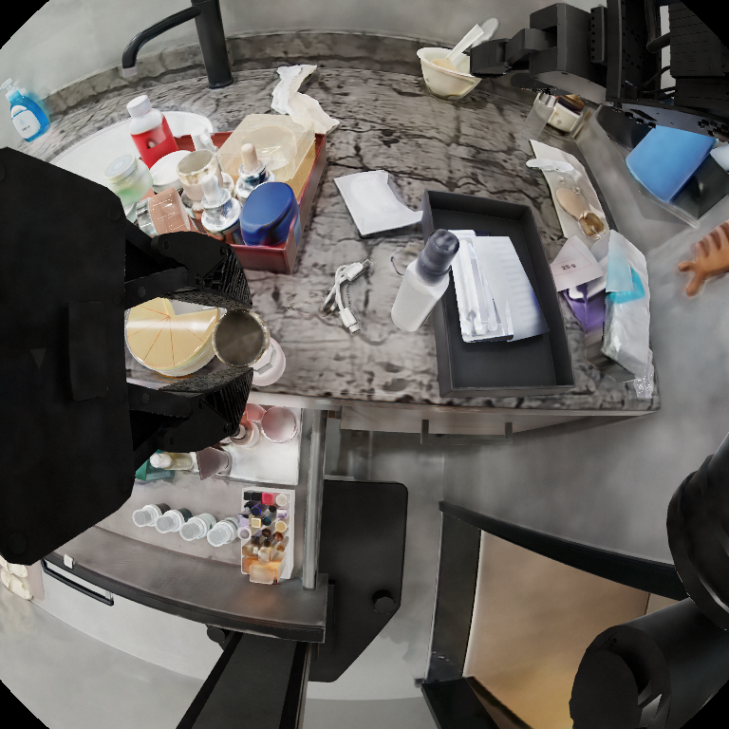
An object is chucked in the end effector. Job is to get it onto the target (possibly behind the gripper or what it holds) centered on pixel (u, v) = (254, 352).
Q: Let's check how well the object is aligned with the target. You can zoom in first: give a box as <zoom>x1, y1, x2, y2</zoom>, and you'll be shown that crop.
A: <zoom>190, 290, 300, 400</zoom>
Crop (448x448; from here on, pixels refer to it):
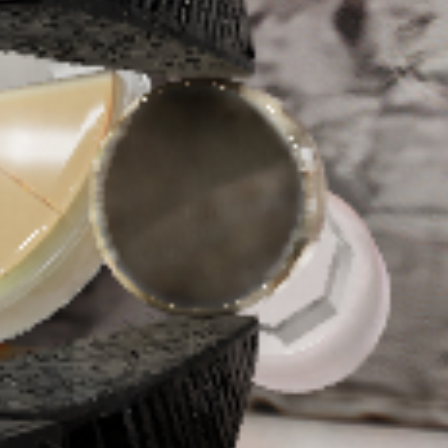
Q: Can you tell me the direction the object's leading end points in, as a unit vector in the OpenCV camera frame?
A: [-0.12, -0.09, 0.99]
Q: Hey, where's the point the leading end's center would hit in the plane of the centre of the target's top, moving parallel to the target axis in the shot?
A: (263, 259)
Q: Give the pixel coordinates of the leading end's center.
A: (217, 196)
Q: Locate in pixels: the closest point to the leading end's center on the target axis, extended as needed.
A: (219, 190)
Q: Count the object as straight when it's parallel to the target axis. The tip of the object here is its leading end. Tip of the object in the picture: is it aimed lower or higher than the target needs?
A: higher
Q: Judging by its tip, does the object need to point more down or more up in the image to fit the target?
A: down
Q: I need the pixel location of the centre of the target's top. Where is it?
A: (264, 253)
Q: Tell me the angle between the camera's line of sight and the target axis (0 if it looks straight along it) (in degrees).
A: 23
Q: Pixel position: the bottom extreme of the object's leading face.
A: (215, 311)
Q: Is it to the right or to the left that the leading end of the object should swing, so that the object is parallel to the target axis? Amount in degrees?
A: 2 degrees right
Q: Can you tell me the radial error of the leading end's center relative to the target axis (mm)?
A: 1.0
